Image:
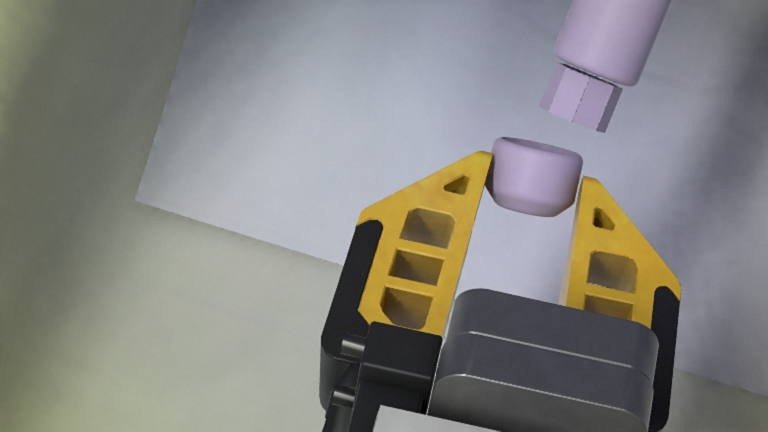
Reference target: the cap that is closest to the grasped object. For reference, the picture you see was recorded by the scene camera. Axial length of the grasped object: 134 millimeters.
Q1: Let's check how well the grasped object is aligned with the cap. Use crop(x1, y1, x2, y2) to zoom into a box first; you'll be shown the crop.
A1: crop(410, 0, 650, 240)
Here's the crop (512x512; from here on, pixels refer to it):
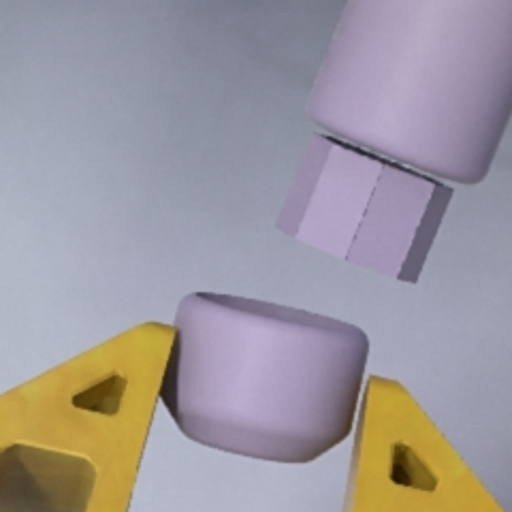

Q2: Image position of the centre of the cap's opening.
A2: x=276, y=311

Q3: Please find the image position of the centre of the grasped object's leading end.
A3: x=344, y=255

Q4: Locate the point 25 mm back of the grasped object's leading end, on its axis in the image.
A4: x=430, y=46

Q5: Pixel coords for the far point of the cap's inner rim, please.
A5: x=278, y=305

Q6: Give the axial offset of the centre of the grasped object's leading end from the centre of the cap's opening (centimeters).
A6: 0.70 cm

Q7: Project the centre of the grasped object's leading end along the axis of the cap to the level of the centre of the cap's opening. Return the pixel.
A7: x=331, y=317

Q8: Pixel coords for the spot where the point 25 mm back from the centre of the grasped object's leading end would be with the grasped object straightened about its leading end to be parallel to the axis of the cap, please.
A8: x=394, y=34

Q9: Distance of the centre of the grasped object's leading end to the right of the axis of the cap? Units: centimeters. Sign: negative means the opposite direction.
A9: 0.60

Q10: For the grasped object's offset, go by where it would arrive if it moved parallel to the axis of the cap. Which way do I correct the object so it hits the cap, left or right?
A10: left

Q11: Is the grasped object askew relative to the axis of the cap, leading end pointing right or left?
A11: left

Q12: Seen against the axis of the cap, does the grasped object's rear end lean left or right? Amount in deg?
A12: right, 10°

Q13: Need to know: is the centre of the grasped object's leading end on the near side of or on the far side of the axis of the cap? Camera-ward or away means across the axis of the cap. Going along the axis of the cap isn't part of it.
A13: far side
